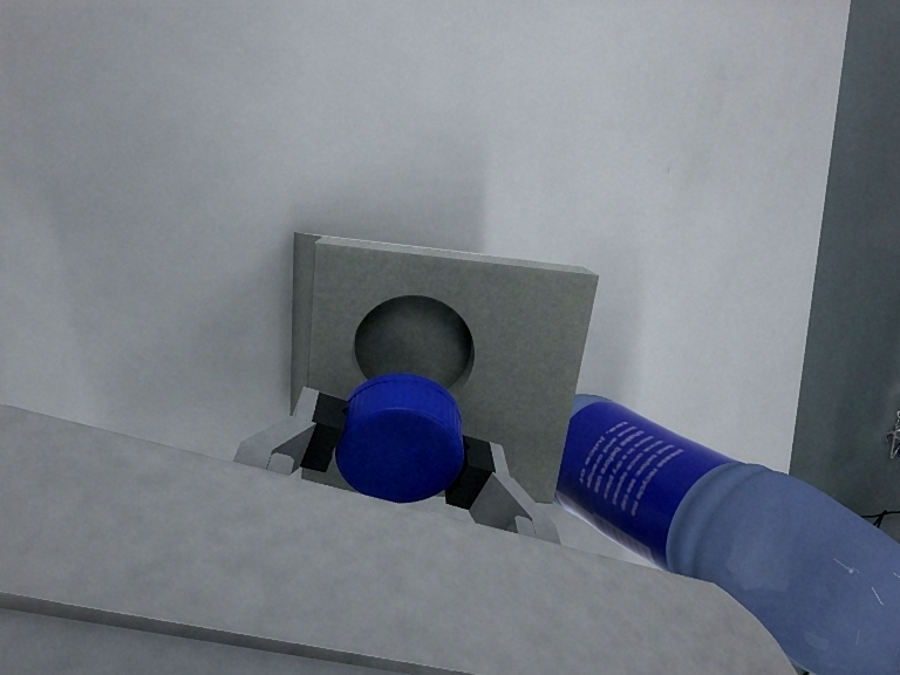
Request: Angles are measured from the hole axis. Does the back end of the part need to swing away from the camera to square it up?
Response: No
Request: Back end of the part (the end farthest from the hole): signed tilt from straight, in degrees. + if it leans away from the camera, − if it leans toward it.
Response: 13°
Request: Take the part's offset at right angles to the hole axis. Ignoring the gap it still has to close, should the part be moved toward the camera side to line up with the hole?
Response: Yes
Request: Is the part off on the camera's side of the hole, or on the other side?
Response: the other side
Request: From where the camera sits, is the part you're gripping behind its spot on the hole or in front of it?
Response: Behind
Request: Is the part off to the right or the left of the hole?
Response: It's off to the left.
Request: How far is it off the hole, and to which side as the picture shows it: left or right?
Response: 4 mm to the left
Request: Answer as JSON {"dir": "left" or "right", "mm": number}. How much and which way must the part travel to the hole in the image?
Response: {"dir": "right", "mm": 4}
